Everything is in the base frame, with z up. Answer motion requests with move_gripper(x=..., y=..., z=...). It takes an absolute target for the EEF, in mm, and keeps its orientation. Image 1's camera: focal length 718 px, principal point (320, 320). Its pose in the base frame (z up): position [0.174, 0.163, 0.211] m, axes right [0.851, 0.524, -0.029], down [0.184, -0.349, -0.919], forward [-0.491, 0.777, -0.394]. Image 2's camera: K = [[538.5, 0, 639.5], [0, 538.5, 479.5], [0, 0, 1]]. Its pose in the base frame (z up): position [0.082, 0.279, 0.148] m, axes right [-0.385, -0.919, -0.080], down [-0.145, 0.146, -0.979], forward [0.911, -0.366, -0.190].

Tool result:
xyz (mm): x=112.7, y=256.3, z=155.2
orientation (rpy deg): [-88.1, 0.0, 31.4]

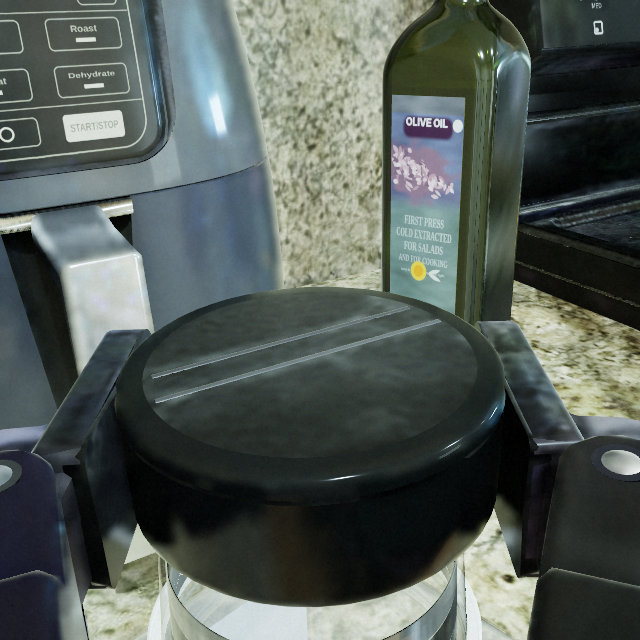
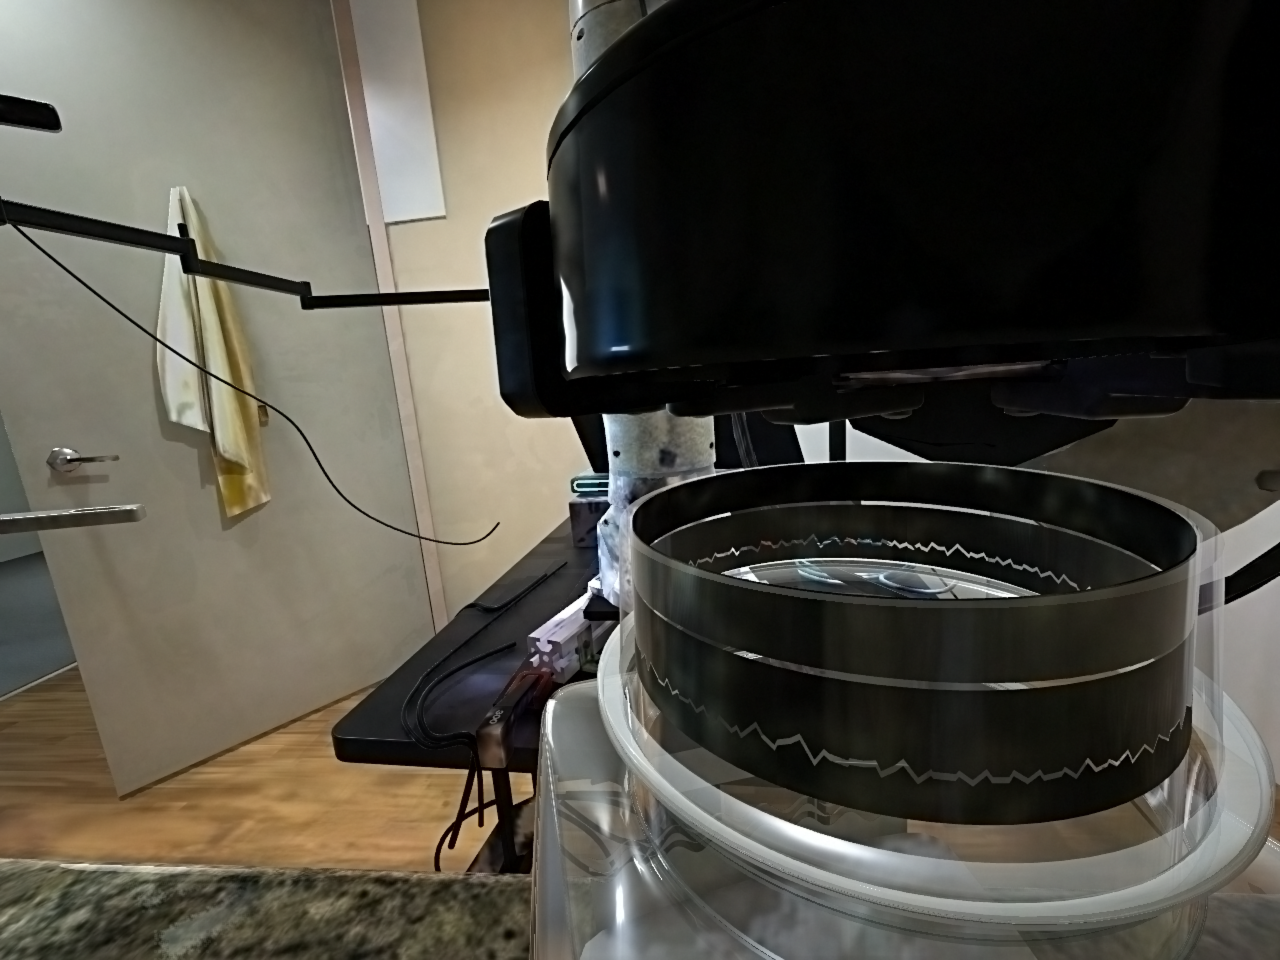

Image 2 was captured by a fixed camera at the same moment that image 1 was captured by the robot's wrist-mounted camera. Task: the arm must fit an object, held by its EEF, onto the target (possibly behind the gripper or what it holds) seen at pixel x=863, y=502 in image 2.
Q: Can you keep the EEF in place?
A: move_gripper(x=112.7, y=256.3, z=155.2)
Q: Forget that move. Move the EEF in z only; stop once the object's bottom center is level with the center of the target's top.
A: move_gripper(x=112.7, y=256.3, z=142.1)
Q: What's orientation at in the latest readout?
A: [-88.1, 0.0, 31.4]
